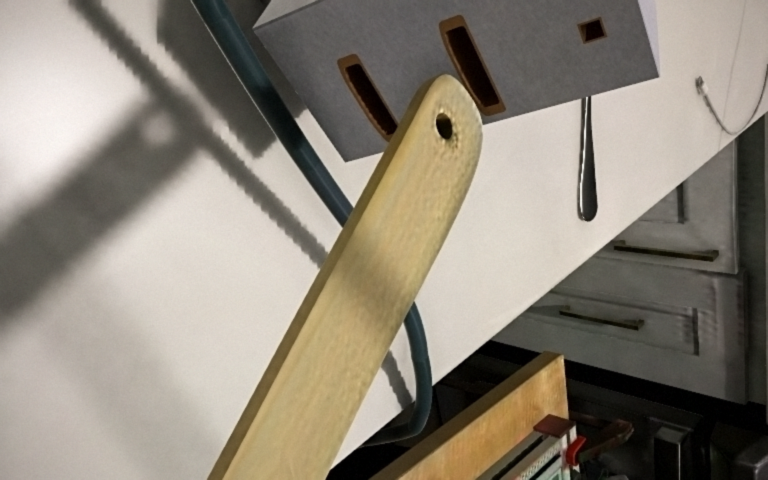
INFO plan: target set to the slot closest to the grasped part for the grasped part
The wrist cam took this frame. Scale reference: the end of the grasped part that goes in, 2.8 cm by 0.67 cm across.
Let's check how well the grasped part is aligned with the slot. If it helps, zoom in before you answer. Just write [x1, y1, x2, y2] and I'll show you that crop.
[160, 0, 620, 460]
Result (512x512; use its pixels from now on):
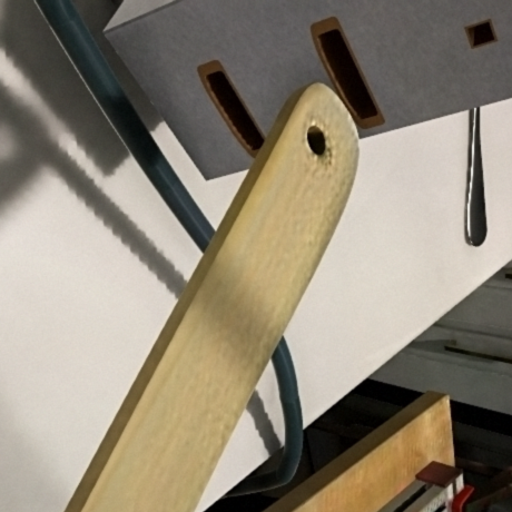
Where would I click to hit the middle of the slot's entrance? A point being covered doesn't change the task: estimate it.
(346, 77)
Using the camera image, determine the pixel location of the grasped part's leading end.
(336, 107)
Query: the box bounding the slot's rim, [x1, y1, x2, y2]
[317, 29, 377, 119]
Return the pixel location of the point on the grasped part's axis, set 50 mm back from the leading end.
(267, 248)
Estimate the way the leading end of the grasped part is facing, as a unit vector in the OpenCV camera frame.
[0.37, -0.75, 0.55]
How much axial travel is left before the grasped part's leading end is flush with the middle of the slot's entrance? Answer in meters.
0.0136 m
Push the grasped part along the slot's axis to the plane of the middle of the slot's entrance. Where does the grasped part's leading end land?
(344, 77)
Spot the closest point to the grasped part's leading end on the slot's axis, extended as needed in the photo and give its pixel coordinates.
(339, 106)
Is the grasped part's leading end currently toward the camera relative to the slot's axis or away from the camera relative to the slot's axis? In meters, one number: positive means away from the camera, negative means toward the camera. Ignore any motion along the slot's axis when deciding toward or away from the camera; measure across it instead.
0.0004
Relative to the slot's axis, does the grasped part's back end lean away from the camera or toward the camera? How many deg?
Away, 5°
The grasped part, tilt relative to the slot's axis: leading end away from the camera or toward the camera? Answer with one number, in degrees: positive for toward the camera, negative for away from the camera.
5
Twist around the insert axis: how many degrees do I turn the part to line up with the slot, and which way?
7°, clockwise
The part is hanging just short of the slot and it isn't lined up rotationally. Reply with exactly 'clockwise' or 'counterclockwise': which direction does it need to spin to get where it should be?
clockwise
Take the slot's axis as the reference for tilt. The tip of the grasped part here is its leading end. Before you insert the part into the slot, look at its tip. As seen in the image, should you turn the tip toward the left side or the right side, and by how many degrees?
The left side, 8 degrees
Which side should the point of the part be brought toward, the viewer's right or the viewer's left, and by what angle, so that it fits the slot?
The viewer's left, 8°
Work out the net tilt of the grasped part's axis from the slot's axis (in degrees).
10°
